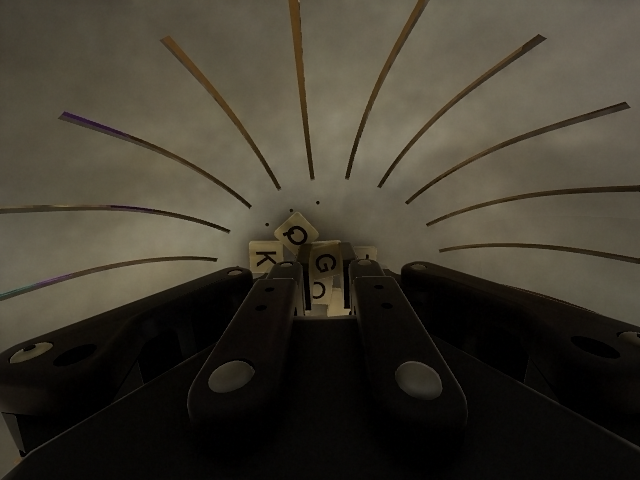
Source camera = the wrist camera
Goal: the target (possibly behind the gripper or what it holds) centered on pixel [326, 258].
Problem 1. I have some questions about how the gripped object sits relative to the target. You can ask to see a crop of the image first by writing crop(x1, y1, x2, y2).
crop(280, 200, 380, 300)
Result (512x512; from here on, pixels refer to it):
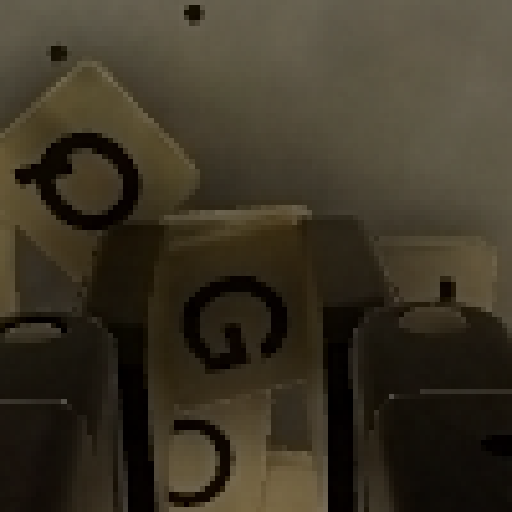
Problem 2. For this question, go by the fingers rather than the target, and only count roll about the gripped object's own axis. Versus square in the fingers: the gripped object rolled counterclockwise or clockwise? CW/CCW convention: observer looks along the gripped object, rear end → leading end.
counterclockwise
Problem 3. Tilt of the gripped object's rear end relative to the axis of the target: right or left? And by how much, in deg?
4° left
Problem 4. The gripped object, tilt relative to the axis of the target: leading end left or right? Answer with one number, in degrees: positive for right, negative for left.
4
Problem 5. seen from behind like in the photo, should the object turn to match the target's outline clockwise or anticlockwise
clockwise
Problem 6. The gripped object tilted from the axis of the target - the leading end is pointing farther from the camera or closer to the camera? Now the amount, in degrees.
1° closer
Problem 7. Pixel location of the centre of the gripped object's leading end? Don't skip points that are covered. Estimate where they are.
(235, 305)
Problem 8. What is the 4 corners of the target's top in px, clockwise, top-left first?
(148, 223), (316, 212), (322, 369), (160, 381)
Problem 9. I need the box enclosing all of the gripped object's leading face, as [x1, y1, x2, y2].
[132, 207, 335, 398]
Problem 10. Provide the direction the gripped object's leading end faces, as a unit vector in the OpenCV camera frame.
[0.01, -0.27, 0.96]
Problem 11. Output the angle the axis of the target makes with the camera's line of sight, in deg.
19
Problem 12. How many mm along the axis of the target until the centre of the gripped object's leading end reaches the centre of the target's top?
1.3 mm
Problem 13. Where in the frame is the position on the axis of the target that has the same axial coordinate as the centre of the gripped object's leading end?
(238, 301)
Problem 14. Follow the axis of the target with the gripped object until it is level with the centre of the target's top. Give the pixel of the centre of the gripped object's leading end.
(234, 301)
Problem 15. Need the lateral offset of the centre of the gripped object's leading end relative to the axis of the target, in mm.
0.5
